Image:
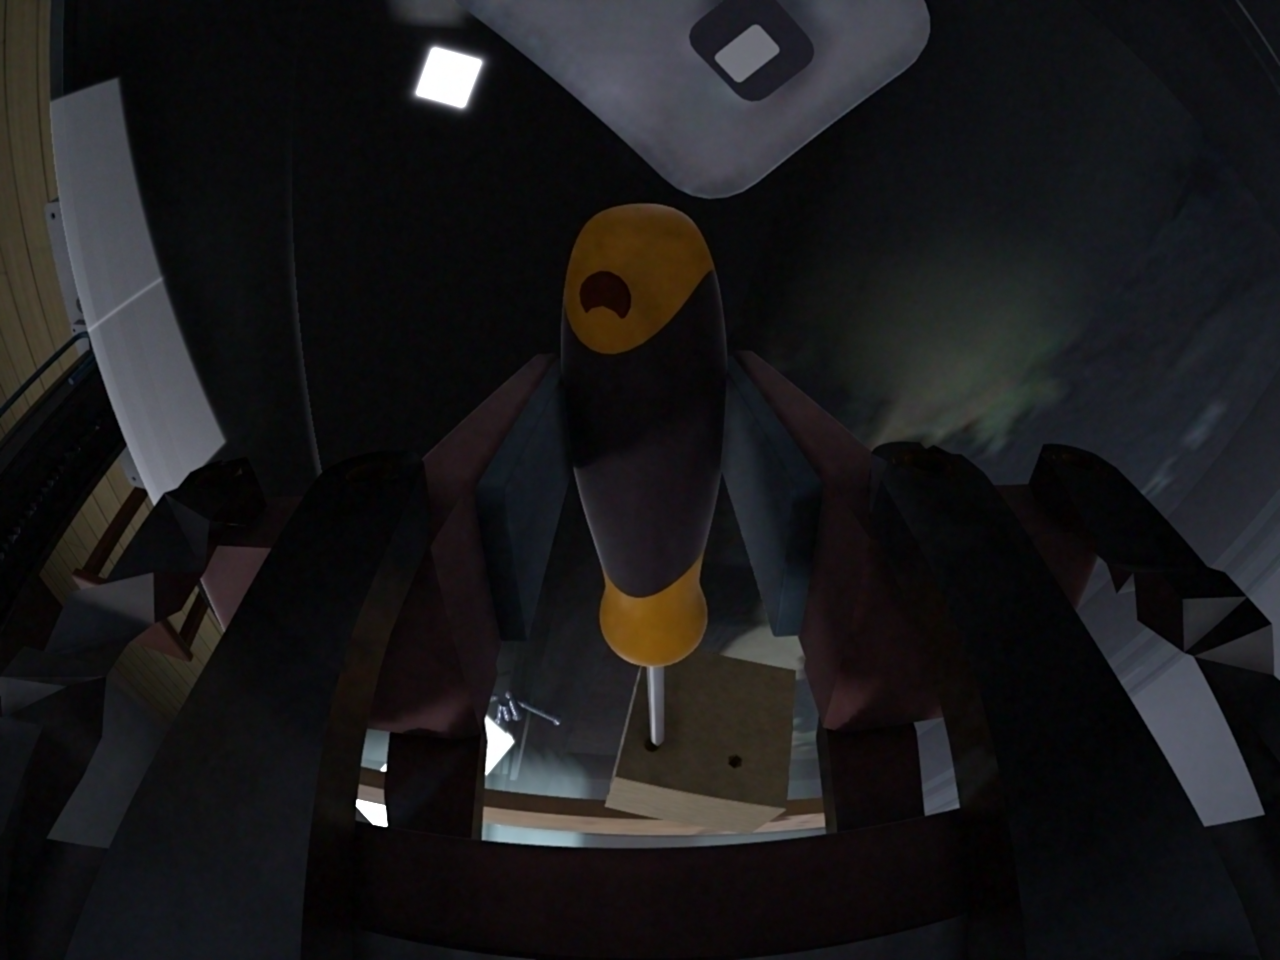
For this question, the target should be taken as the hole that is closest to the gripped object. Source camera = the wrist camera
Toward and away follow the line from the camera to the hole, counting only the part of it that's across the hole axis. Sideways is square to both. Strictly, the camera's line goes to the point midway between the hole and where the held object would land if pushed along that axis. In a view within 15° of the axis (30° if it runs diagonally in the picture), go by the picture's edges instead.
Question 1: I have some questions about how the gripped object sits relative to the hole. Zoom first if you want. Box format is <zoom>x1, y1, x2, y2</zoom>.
<zoom>610, 690, 710, 790</zoom>
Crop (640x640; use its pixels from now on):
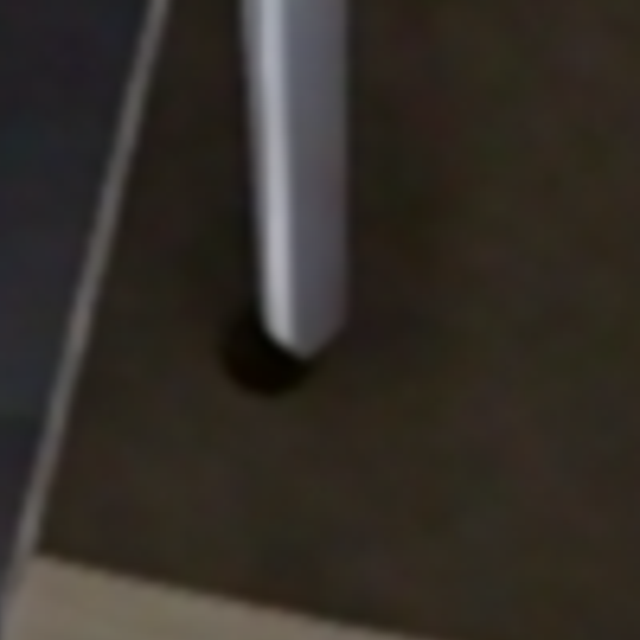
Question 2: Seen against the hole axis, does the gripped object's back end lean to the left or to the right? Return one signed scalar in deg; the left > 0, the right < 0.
9
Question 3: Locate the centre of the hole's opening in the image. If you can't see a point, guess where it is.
(269, 350)
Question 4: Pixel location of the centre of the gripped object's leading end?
(305, 343)
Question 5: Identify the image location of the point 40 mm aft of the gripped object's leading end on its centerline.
(299, 77)
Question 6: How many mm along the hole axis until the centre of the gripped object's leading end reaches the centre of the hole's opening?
1.7 mm
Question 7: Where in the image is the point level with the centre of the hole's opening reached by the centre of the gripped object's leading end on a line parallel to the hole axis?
(301, 352)
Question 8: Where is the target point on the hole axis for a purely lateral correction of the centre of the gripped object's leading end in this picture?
(273, 341)
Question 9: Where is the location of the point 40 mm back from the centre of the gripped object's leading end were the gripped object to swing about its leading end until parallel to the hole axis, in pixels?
(422, 95)
